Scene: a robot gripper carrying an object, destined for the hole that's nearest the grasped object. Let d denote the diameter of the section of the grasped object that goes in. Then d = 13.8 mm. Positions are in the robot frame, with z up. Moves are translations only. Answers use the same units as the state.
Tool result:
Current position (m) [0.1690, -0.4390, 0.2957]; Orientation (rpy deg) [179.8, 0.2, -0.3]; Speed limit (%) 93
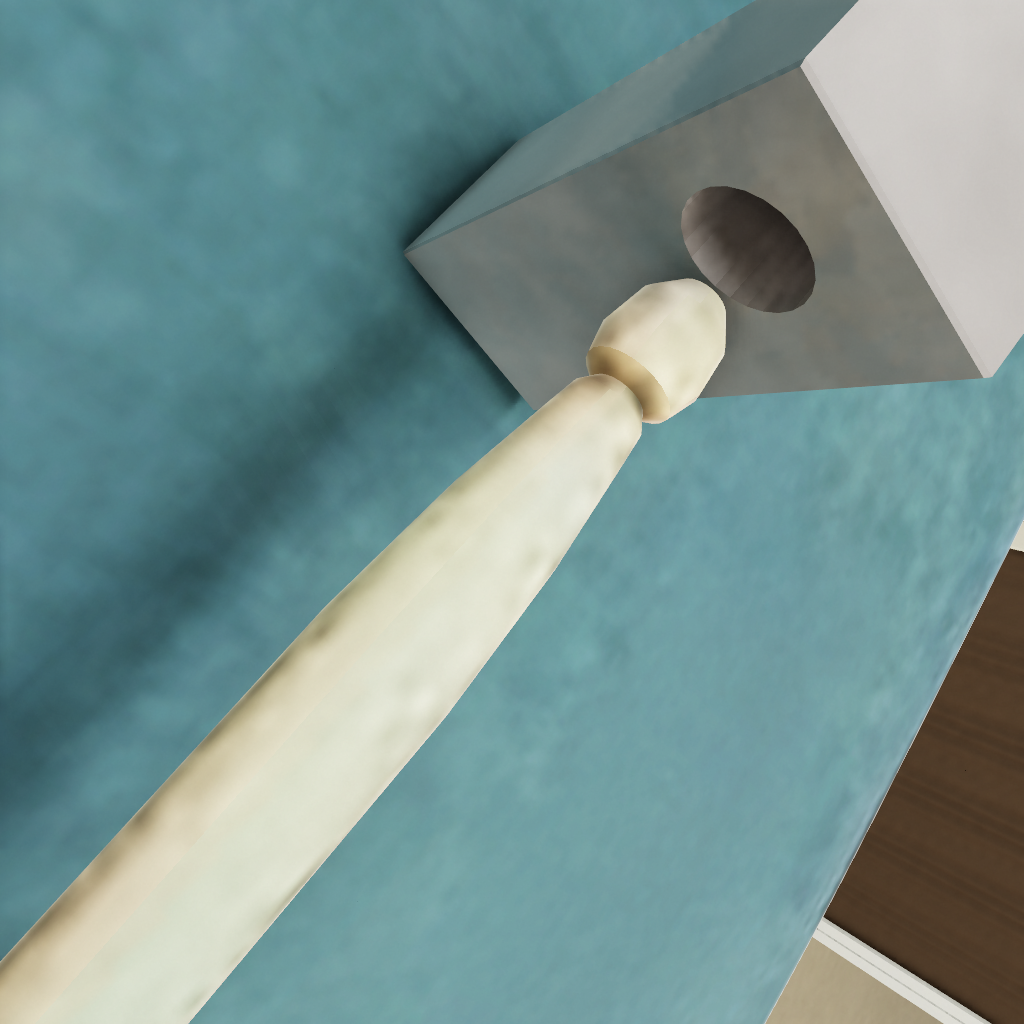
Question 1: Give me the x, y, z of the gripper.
[0.1690, -0.4390, 0.2957]
